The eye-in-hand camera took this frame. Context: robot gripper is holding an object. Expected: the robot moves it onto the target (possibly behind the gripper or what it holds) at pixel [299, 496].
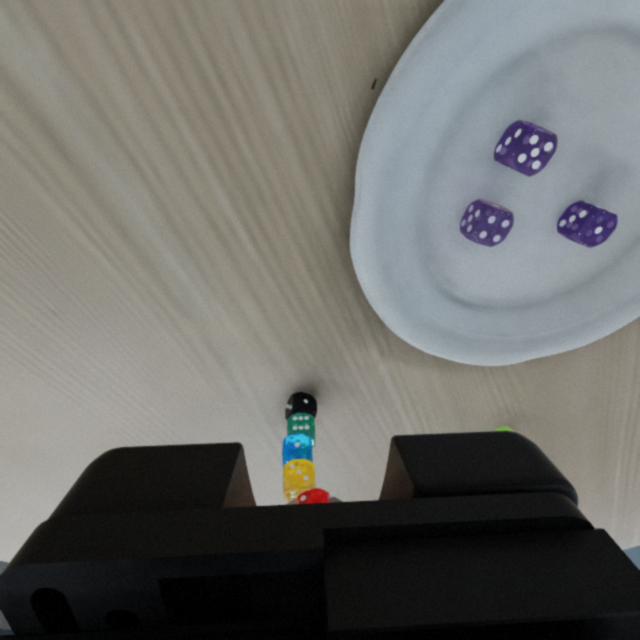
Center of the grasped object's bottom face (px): [314, 499]
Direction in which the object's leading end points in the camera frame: [-0.05, -0.38, 0.92]
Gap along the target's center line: 2.0 mm
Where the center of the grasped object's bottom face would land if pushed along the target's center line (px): [314, 494]
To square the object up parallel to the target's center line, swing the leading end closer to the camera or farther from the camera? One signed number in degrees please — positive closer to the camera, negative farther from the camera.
12
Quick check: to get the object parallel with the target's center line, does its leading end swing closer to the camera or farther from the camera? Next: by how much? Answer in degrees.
Closer, 12 deg
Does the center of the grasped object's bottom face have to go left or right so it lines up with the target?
Left
